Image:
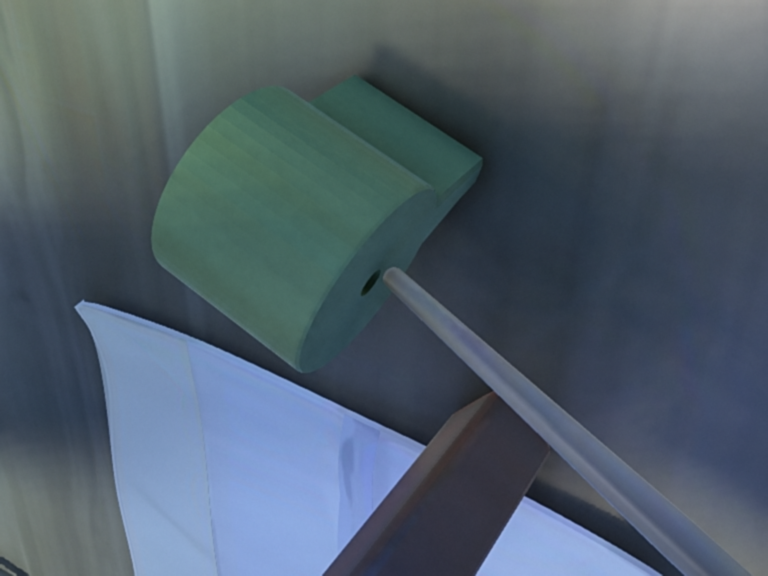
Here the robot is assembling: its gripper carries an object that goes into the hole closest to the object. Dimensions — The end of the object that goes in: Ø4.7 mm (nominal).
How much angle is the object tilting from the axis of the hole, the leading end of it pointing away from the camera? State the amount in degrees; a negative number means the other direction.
8

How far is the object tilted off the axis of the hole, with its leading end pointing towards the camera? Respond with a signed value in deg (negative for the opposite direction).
-8

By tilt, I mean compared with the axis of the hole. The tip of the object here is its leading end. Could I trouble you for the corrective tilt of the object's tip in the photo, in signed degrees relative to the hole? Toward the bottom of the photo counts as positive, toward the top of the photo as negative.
+7°

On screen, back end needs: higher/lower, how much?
Higher, 7°

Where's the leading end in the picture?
[386, 271]

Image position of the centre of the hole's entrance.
[370, 282]

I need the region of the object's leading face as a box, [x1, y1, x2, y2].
[379, 263, 394, 279]

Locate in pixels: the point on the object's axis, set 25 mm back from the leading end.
[484, 361]

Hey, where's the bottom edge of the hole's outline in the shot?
[361, 296]

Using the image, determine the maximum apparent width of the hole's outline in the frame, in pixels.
33

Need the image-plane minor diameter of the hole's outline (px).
8

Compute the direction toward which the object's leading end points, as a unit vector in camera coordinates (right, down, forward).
[-0.69, -0.64, 0.35]

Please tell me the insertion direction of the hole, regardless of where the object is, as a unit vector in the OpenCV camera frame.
[-0.79, -0.57, 0.21]

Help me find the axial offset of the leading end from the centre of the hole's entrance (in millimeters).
1.7

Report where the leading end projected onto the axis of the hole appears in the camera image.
[378, 288]

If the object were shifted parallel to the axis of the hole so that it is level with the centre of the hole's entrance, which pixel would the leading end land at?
[379, 266]

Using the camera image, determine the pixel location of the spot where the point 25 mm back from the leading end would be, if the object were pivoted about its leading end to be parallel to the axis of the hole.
[497, 350]
